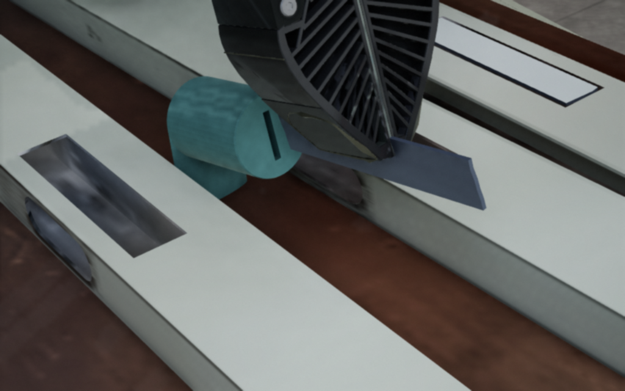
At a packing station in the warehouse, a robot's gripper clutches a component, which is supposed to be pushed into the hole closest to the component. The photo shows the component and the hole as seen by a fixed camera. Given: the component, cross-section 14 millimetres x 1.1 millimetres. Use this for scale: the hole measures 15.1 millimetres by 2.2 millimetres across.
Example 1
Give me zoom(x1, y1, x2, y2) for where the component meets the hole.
zoom(180, 30, 340, 190)
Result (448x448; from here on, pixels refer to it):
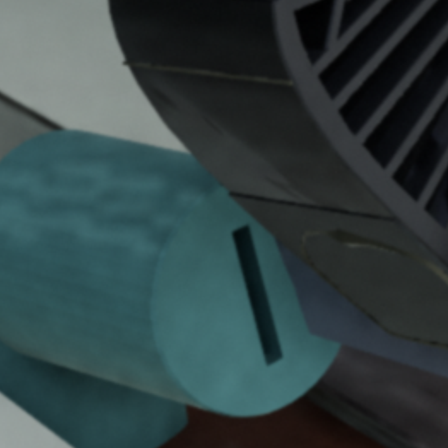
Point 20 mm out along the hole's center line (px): [376, 326]

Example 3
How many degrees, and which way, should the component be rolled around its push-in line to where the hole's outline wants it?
8° clockwise.

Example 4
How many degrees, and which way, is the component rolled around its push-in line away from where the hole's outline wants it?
8° counterclockwise.
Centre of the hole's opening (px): [257, 295]
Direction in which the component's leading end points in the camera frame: [-0.61, -0.22, 0.76]
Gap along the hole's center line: 13.7 mm

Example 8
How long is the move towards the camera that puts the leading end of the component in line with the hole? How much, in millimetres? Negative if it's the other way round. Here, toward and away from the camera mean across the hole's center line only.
-7.0

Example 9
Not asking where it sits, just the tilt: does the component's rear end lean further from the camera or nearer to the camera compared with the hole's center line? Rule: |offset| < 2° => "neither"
neither
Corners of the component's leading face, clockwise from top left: [264, 213], [272, 207], [318, 328], [310, 333]
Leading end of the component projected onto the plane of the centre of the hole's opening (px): [211, 251]
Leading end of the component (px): [291, 271]
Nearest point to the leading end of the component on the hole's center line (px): [337, 316]
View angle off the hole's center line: 37°
